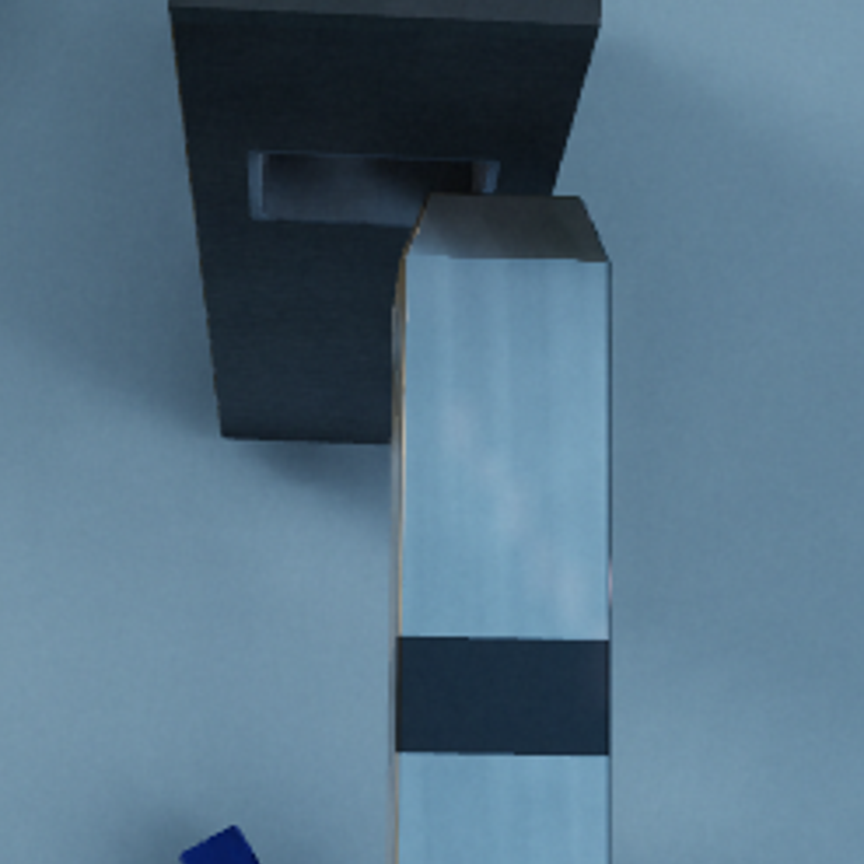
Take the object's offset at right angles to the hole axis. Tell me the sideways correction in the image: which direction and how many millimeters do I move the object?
Left, 7.2 mm
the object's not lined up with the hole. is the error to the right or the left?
to the right
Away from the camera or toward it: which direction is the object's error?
Toward the camera.
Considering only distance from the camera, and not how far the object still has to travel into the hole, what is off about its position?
It is too close to the camera
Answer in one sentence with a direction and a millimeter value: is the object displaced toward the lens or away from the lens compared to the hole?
It is displaced 8.7 mm toward the lens.
